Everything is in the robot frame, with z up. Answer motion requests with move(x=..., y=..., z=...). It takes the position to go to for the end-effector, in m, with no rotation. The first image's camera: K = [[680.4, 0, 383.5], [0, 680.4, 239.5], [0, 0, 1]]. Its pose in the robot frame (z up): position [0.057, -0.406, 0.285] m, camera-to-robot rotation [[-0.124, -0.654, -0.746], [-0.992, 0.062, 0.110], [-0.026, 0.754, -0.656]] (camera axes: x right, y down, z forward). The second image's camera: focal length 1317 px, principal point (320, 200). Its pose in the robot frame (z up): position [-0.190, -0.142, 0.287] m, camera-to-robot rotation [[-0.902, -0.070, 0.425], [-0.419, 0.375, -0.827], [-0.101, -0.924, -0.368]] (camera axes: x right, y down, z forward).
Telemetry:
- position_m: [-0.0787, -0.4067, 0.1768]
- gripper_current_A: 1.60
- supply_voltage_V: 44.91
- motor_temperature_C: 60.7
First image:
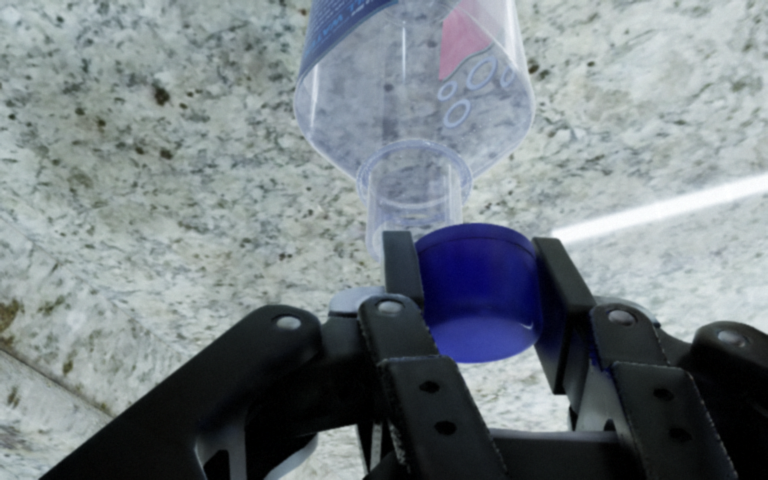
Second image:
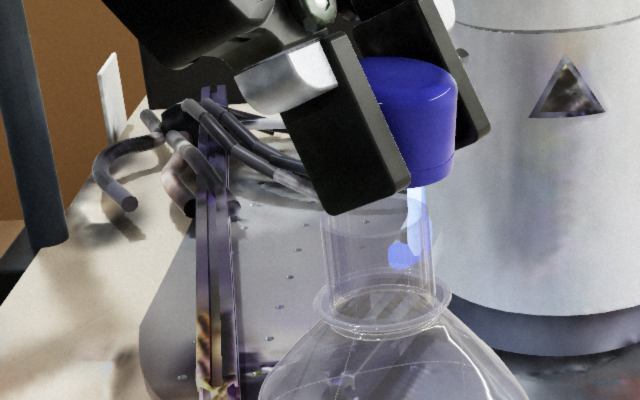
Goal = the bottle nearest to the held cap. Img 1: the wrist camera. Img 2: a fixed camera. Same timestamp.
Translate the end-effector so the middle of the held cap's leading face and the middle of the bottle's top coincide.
move(x=-0.0805, y=-0.3931, z=0.1691)
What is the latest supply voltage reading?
44.91 V
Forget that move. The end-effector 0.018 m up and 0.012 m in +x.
move(x=-0.0667, y=-0.4067, z=0.1948)
